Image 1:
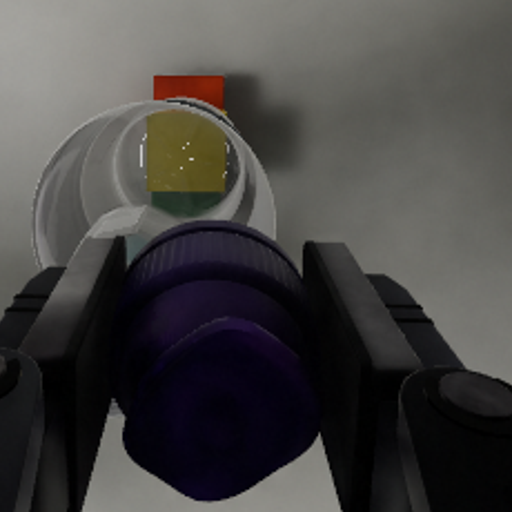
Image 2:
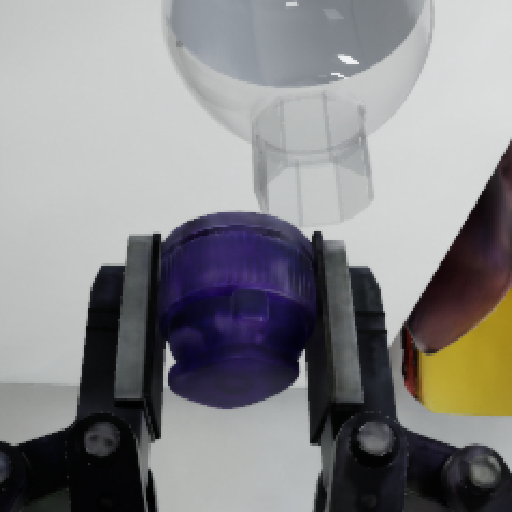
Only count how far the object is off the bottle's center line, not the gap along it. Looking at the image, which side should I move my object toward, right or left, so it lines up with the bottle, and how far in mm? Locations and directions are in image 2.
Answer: Right, 17.2 mm

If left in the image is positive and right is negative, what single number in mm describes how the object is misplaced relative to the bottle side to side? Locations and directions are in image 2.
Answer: +17.2 mm

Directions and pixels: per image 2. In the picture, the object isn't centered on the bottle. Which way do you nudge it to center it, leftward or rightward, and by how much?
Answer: Rightward, 17.2 mm

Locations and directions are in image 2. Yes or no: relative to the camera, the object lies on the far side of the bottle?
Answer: Yes

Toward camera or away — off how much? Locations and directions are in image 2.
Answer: 1.0 mm away from the camera.

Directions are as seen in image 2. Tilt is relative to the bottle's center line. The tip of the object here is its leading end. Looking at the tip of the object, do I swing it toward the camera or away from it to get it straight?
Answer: Toward

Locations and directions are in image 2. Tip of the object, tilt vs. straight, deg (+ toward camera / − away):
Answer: -6°
